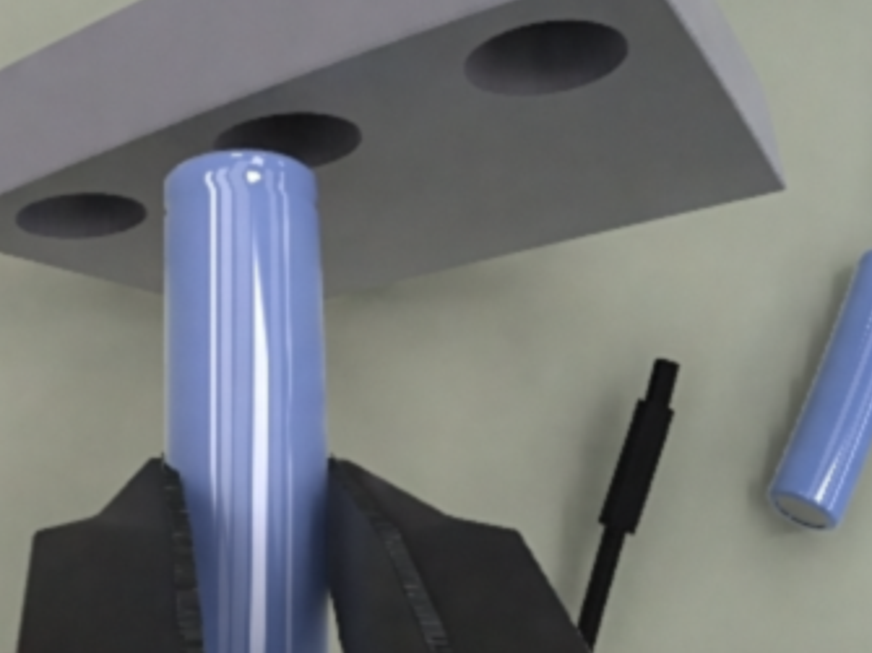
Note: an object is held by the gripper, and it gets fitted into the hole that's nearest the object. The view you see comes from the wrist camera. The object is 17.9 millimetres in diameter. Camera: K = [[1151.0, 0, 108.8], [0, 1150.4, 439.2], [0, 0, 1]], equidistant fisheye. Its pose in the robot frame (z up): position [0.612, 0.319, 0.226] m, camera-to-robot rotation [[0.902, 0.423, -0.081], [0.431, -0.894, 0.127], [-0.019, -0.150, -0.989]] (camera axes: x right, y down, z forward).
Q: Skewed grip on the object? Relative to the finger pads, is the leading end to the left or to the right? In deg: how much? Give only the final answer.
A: 0°

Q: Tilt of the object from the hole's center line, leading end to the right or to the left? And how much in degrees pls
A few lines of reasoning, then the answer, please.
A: Leading end at [240, 176]
50 mm back along its center line: [247, 608]
If it were straight, that would be at [275, 607]
The difference has a component of 28.1 px to the left
At about 9.1 px/mm, that's 28.1 / 9.1 = 3.1 mm
Its tail end leans asin(3.1 / 50) = 4° that way, so its leading end points to the right
So: Right, 4°

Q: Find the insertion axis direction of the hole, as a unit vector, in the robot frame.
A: [-0.48, 0.88, 0.00]

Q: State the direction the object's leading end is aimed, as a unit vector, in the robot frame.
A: [-0.43, 0.90, 0.00]

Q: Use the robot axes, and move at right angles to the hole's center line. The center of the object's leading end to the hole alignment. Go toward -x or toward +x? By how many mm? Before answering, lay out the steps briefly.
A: Move to the right ≈ 6.1 mm, along [0.87, 0.48, 0.15]
Move away from the viewer ≈ 10.5 mm, along [0.13, 0.07, -0.99]
x: 6.1 × 0.87 + 10.5 × 0.13 = 6.7 mm
So: +x, 6.7 mm

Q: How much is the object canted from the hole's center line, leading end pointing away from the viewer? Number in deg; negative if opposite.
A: 1

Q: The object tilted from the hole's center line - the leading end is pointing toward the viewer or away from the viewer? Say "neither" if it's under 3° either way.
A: neither

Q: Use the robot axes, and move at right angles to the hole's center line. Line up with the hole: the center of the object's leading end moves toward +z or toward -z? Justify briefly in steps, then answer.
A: Move to the right ≈ 6.1 mm, along [0.87, 0.48, 0.15]
Move away from the viewer ≈ 10.5 mm, along [0.13, 0.07, -0.99]
z: 6.1 × 0.15 + 10.5 × -0.99 = -9.5 mm
So: -z

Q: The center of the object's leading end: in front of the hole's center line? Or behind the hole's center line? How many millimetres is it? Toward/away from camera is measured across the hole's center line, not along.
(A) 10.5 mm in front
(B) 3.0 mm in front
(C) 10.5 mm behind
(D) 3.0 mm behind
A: A

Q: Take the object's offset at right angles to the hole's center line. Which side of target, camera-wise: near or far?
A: Near.
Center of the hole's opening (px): [286, 144]
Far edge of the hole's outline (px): [288, 171]
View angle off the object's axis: 68°
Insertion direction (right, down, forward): [-0.06, -0.99, 0.15]
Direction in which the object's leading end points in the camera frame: [0.01, -0.99, 0.15]
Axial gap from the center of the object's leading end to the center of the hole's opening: 7.9 mm
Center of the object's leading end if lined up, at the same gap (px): [293, 201]
